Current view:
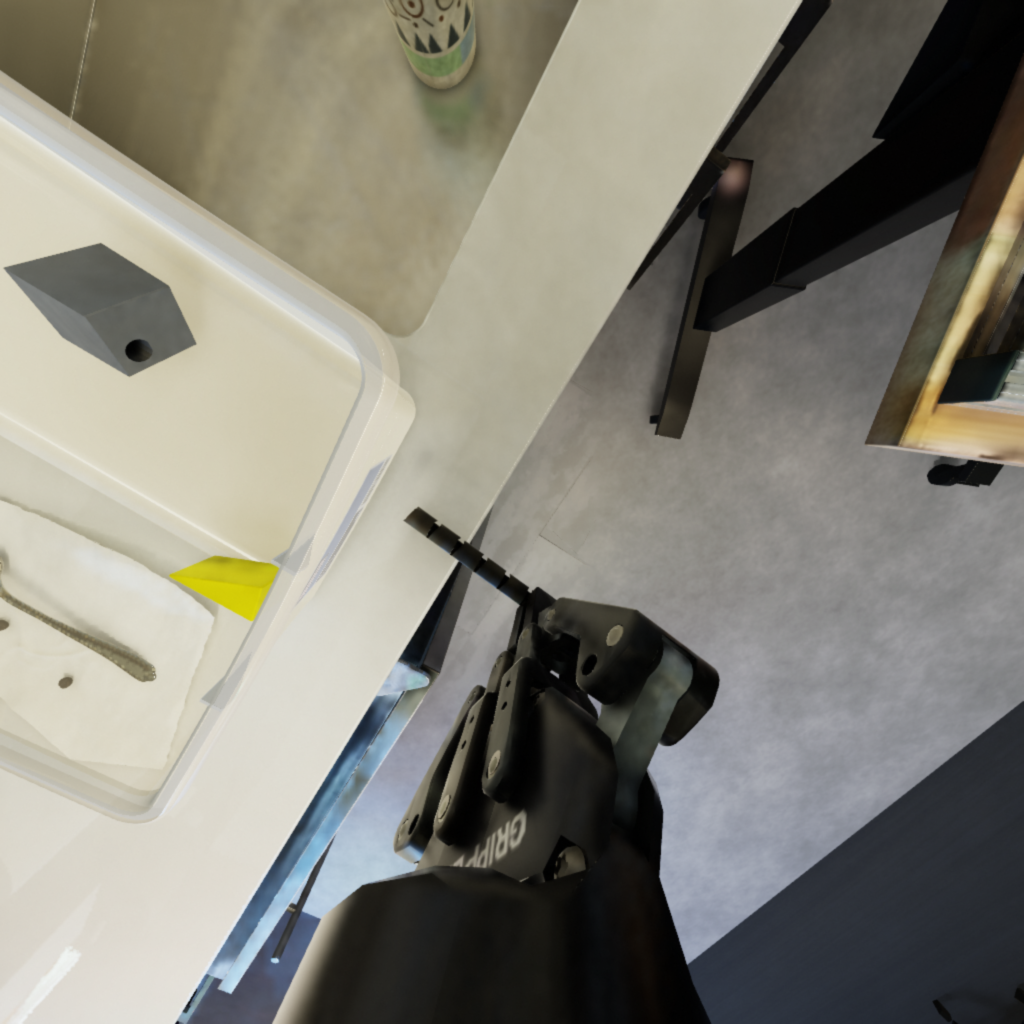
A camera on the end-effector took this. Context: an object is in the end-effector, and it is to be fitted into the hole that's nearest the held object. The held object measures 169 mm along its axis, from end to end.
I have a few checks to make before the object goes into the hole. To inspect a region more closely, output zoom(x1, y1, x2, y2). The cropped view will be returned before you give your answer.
zoom(10, 230, 510, 730)
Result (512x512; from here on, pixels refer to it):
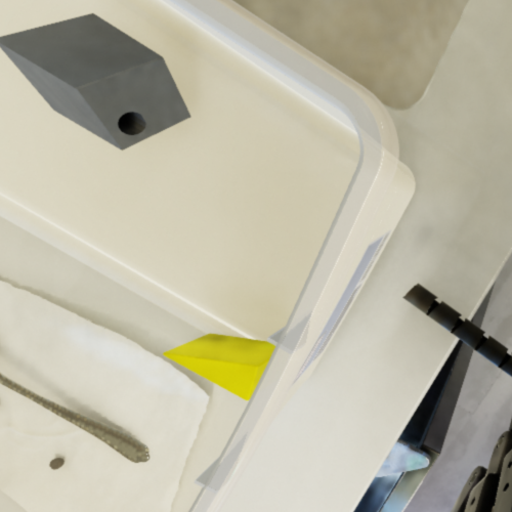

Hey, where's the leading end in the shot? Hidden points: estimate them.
[409, 289]

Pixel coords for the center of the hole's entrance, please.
[132, 123]

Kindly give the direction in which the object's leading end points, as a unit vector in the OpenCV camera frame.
[-0.80, -0.60, -0.07]

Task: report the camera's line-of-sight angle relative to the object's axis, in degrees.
81°

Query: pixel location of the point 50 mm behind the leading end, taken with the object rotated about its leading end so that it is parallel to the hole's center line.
[491, 338]

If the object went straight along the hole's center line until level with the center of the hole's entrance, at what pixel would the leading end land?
[132, 122]

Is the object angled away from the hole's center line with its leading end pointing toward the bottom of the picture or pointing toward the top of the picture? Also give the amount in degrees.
up, 5°

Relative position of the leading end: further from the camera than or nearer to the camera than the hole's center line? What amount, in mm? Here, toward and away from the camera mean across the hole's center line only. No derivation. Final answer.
0 mm

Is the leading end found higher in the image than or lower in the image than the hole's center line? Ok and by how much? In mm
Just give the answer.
0 mm

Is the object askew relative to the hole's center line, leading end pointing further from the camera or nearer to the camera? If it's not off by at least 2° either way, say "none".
none
